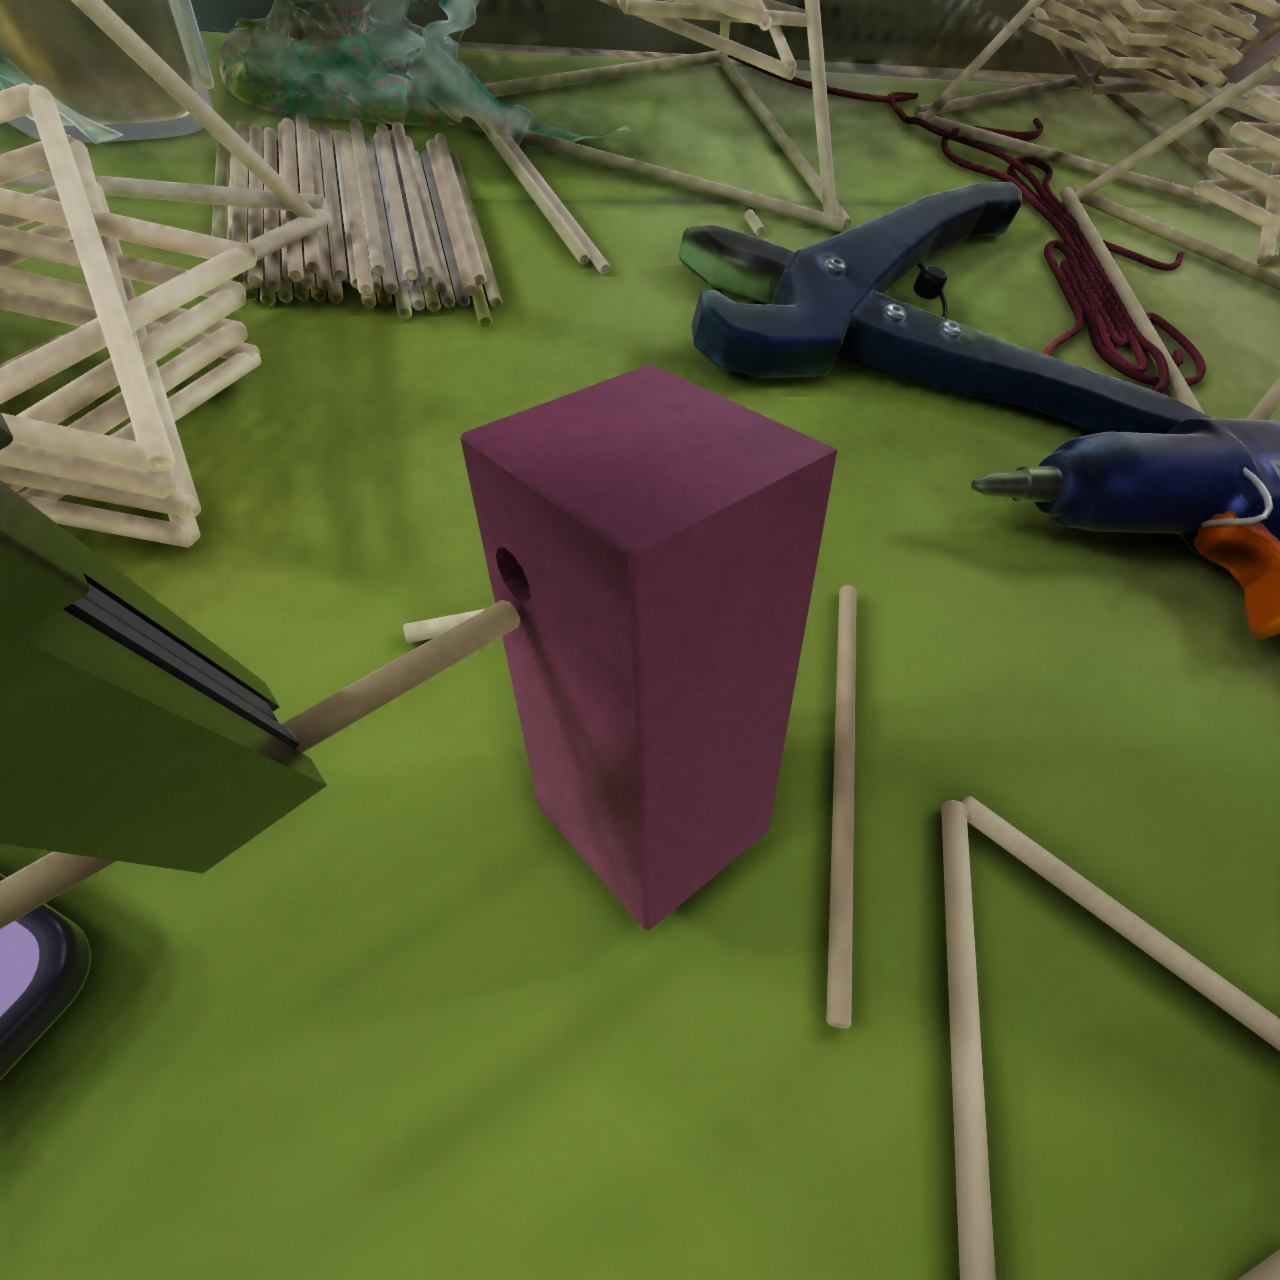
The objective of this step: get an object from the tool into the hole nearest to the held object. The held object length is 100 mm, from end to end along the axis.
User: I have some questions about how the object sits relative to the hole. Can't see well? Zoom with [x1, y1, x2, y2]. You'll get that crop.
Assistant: [230, 490, 570, 830]
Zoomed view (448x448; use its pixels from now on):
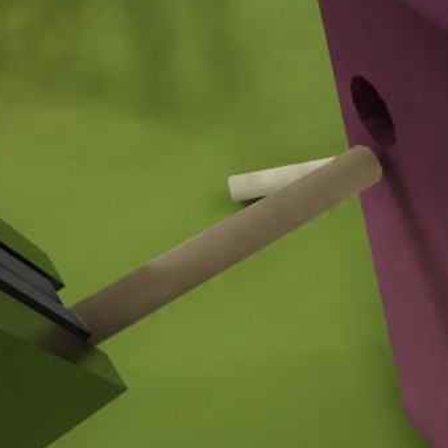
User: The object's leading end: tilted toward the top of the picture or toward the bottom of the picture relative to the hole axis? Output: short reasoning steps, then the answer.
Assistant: Leading end at (373, 160)
20 mm back along its center line: (192, 263)
If it were straight, that would be at (189, 254)
The difference has a component of 9.9 px toward the bottom of the picture
At about 10.86 px/mm, that's 9.9 / 10.86 = 0.9 mm
Its rear end leans asin(0.9 / 20) = 3° that way, so its leading end points toward the top of the picture
=> up
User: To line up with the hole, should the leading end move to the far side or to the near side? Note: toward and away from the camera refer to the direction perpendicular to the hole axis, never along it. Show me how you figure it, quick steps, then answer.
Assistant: Leading end at (373, 160), hole at (372, 112)
Gap along the axis ≈ 1.2 mm
Pushed straight in, it lands at (383, 155)
Its miss has a component of 10.0 px to the far side
Scale that way ≈ 3.49 px/mm
Offset = 10.0 / 3.49 = 2.9 mm
=> near side
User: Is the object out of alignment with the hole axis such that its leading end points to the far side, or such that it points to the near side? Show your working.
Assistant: Leading end at (373, 160)
20 mm back along its center line: (192, 263)
If it were straight, that would be at (189, 254)
The difference has a component of 2.5 px to the far side
At about 1.57 px/mm, that's 2.5 / 1.57 = 1.6 mm
Its rear end leans asin(1.6 / 20) = 5° that way, so its leading end points to the near side
=> near side
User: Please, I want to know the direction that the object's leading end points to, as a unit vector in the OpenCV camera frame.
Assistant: [0.78, -0.50, 0.38]
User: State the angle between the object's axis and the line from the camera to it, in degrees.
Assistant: 75°
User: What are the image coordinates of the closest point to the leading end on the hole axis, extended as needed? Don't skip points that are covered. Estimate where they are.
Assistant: (362, 118)
